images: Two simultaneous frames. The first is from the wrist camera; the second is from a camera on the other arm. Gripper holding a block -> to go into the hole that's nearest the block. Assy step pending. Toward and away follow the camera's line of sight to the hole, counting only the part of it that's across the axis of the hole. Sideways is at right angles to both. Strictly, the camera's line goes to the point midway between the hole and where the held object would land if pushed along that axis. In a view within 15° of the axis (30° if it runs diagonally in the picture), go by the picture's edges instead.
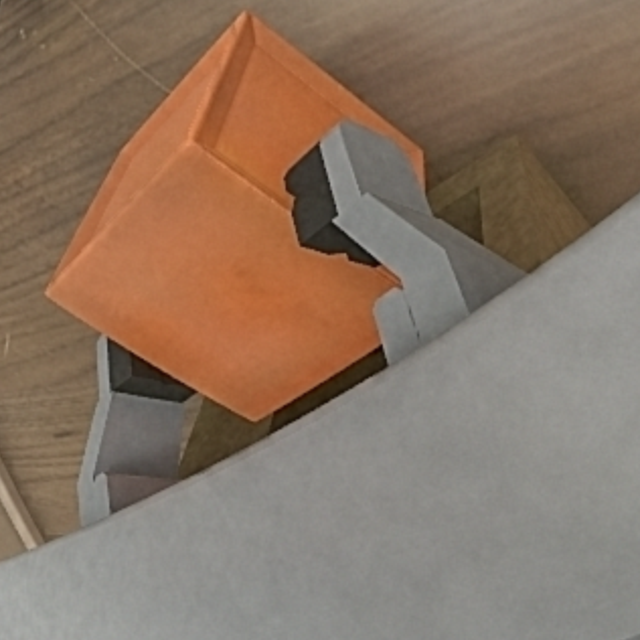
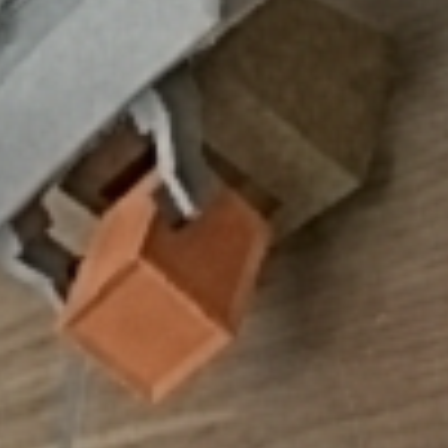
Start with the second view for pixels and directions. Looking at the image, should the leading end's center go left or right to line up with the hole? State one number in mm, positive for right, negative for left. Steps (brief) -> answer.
Leading end at (186, 222), hole at (188, 197)
Gap along the axis ≈ 10.6 mm
Pushed straight in, it lands at (194, 198)
Its miss has a component of 5.7 px right
Scale that way ≈ 2.37 px/mm
Offset = 5.7 / 2.37 = 2.4 mm
=> -2.4
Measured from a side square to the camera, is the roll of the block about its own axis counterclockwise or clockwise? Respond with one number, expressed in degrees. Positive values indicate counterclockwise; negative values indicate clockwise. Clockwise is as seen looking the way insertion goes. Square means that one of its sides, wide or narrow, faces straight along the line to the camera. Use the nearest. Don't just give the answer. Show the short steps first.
Across its leading end, its midline runs from (140, 179) to (231, 262)
Square to the camera, that would run from (128, 198) to (244, 245)
So it's rolled about 24° clockwise
=> -24
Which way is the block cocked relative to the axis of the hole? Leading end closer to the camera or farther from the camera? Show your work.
If it were straight, the block would be seen about 55° from end-on
It's seen about 46° from end-on
Its back end leans 55 - 46 = 9° closer to the camera, so its leading end points farther from the camera
=> farther
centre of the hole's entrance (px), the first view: (378, 316)
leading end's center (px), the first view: (343, 285)
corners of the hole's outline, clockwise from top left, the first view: (304, 292), (478, 185), (491, 351), (262, 455)
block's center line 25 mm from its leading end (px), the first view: (256, 226)
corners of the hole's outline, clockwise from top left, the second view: (96, 192), (179, 121), (284, 203), (198, 266)
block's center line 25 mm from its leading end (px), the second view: (166, 272)
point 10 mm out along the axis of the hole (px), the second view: (180, 219)
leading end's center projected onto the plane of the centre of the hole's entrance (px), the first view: (373, 314)
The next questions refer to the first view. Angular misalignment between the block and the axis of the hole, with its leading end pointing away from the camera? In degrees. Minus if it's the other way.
1
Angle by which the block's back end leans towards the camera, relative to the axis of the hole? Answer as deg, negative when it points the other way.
1
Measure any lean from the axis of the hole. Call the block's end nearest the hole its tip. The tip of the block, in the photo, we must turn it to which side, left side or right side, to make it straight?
left
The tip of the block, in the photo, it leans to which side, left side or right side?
right
